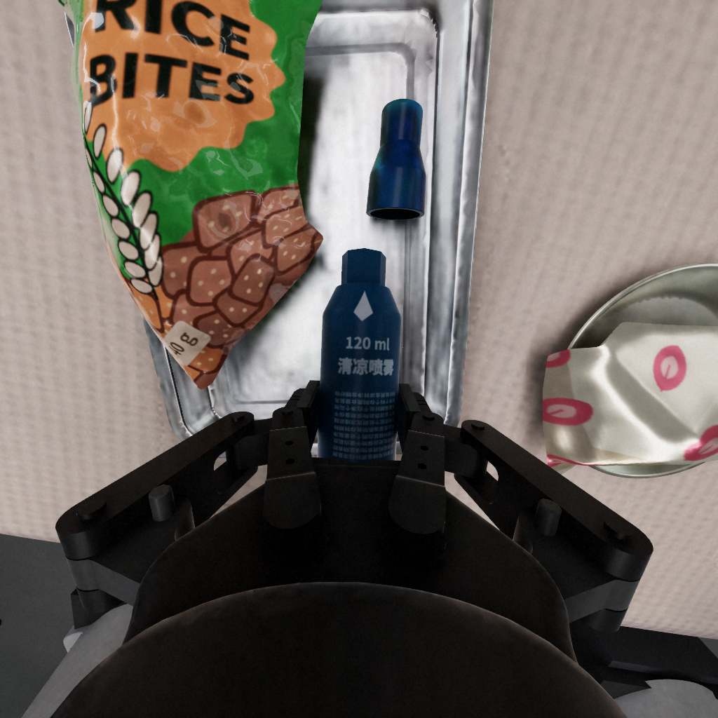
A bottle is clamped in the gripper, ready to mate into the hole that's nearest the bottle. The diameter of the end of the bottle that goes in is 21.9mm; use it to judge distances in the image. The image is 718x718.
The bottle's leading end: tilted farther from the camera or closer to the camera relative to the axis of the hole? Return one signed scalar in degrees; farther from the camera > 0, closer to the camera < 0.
16

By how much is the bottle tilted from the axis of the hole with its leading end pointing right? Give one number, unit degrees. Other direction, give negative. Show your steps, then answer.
Leading end at (364, 256)
50 mm back along its center line: (360, 349)
If it were straight, that would be at (360, 346)
The difference has a component of 1.7 px right
At about 1.77 px/mm, that's 1.7 / 1.77 = 1.0 mm
Its rear end leans asin(1.0 / 50) = 1° that way, so its leading end points left
Answer: -1

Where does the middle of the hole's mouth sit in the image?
(394, 214)

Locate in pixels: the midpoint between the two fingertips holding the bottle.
(358, 401)

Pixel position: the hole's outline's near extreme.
(396, 208)

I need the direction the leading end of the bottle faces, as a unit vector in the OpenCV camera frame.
[0.04, -1.00, -0.01]

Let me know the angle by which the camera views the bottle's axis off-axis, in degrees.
70°

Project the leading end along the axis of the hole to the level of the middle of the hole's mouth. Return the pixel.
(366, 214)
